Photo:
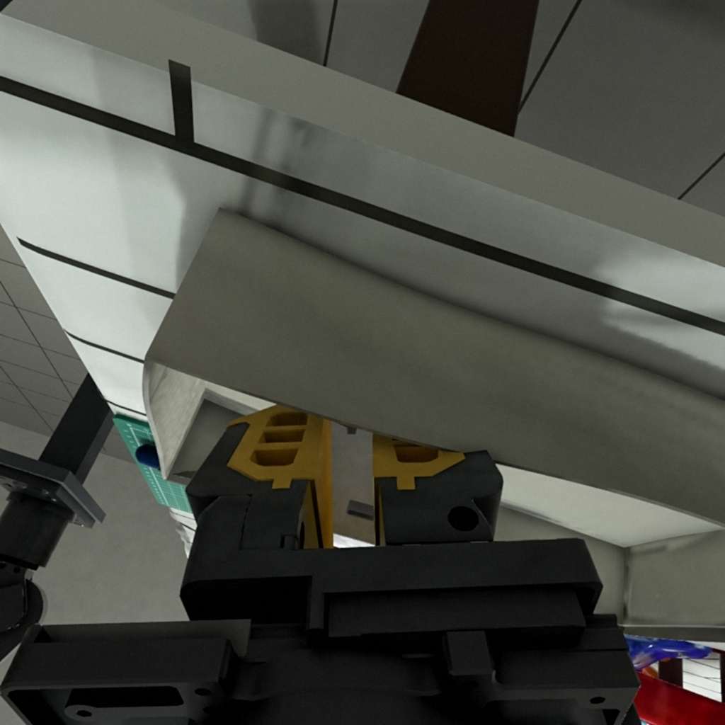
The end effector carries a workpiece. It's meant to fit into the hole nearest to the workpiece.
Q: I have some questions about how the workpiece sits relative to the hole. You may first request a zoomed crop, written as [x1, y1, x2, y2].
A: [250, 350, 450, 550]
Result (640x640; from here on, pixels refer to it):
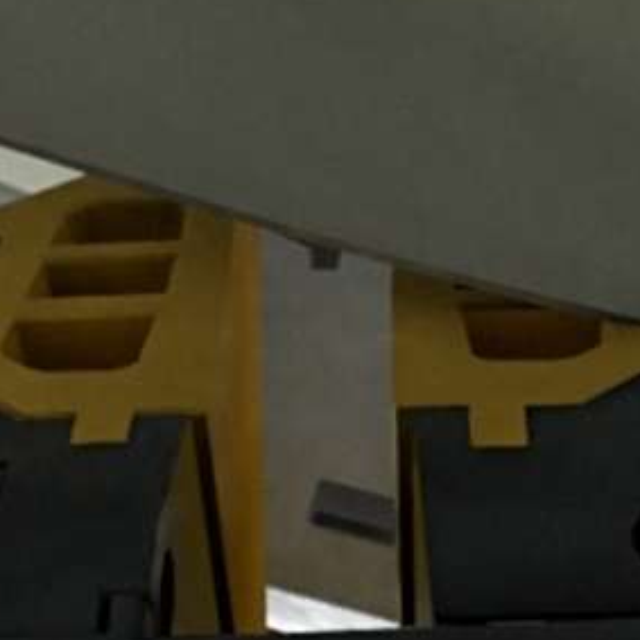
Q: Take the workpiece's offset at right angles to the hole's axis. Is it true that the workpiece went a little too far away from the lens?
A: Yes
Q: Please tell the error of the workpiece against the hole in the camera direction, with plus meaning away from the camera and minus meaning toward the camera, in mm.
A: +19.1 mm
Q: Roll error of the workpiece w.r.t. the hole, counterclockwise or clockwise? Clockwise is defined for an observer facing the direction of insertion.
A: Counterclockwise
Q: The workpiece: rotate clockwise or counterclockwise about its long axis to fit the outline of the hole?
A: Clockwise
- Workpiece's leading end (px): [324, 255]
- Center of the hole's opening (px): [363, 514]
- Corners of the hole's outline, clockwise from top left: [318, 477], [421, 505], [410, 551], [305, 522]
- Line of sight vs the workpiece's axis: 29 degrees
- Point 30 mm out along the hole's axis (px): [376, 437]
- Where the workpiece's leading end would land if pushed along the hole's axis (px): [318, 349]
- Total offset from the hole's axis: 20.5 mm
